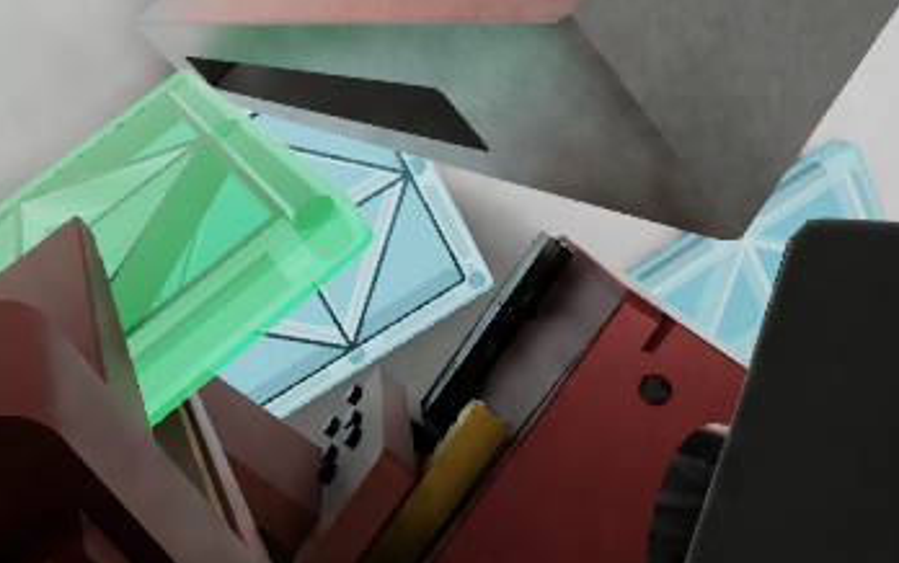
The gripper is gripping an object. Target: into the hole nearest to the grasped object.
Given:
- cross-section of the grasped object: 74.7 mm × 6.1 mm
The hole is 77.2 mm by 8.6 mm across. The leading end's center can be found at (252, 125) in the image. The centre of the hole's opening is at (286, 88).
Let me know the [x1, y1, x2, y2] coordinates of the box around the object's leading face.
[185, 66, 381, 238]
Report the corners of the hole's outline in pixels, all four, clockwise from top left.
(182, 55), (438, 87), (493, 153), (213, 88)
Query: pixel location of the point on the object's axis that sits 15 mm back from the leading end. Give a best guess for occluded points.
(166, 191)
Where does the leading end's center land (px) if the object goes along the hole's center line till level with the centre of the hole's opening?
(279, 96)
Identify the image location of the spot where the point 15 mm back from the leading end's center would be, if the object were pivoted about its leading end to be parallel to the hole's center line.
(179, 205)
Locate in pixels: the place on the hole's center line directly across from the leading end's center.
(257, 119)
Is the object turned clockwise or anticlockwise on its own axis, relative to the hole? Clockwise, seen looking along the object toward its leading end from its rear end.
clockwise
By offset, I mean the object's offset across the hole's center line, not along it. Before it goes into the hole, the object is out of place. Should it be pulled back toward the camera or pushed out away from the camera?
Pulled back
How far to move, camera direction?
6 mm toward the camera.
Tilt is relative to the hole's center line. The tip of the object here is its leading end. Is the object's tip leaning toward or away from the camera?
It's leaning toward the camera.
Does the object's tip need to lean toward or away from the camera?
It needs to lean away from the camera.
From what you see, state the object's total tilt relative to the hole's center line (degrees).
10.7
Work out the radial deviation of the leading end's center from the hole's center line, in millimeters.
6
